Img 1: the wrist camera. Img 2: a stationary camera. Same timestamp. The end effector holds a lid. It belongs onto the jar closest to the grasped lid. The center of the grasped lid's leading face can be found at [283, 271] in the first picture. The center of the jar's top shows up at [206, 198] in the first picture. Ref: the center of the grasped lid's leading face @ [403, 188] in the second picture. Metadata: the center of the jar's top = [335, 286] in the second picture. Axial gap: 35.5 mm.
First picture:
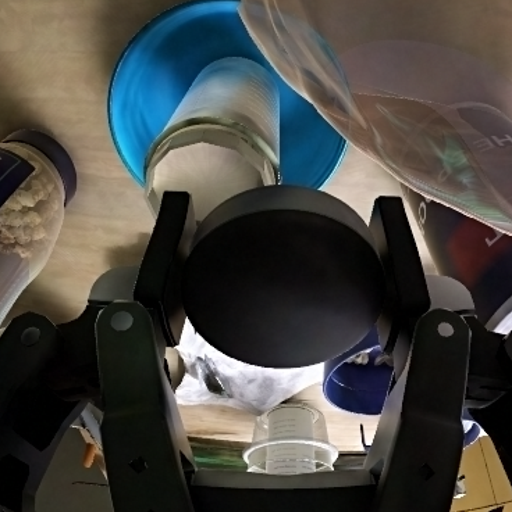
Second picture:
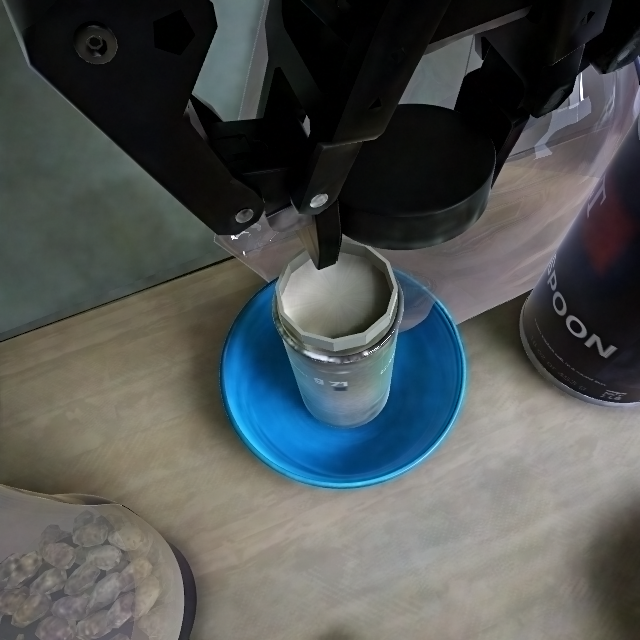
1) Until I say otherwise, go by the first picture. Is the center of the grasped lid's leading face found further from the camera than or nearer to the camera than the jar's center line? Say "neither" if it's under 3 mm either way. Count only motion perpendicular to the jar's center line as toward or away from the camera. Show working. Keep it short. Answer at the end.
The first picture: leading end at [283, 271], jar at [206, 198]
The second picture: leading end at [403, 188], jar at [335, 286]
Let g be the gap along the axis, d the offset away from the first picture's camera, and s the offset to the right in the first picture
s ≈ 24.9 mm
In the first picture it looks 13.2 mm out along the axis: 0.56 g + 0.82 d - 0.13 s = 13.2
In the second picture it looks 27.5 mm out along the axis: 0.53 g - 0.82 d + 0.22 s = 27.5
Solving: g = 35.3 mm, d = -4.1 mm
Answer: Nearer
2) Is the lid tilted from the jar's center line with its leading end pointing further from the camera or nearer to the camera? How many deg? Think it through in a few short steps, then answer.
If it were straight, the lid would be seen about 42° from end-on
It's seen about 36° from end-on
Its back end leans 42 - 36 = 6° nearer to the camera, so its leading end points further from the camera
Answer: 6 degrees further
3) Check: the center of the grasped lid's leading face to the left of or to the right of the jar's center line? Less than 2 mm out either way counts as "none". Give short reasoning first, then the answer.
Leading end at [283, 271], jar at [206, 198]
Gap along the axis ≈ 35.5 mm
Pushed straight on, it lands at [282, 198]
Its miss has a component of 75.6 px to the right
Scale that way ≈ 3.03 px/mm
Offset = 75.6 / 3.03 = 25.0 mm
Answer: Right
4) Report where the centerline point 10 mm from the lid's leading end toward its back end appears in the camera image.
[283, 295]
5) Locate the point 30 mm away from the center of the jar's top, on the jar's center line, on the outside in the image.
[191, 256]
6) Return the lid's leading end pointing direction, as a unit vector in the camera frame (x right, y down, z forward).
[0.01, -0.43, 0.91]
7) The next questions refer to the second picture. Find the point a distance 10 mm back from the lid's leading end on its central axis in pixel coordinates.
[403, 161]
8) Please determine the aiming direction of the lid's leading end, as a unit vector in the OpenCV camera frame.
[0.13, 0.56, 0.82]
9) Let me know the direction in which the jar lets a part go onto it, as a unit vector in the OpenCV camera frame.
[0.08, 0.47, 0.88]
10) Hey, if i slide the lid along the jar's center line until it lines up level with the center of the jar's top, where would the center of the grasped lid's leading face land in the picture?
[396, 257]
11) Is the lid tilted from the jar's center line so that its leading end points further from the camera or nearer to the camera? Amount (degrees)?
6 degrees nearer
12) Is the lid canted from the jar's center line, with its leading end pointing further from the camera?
No
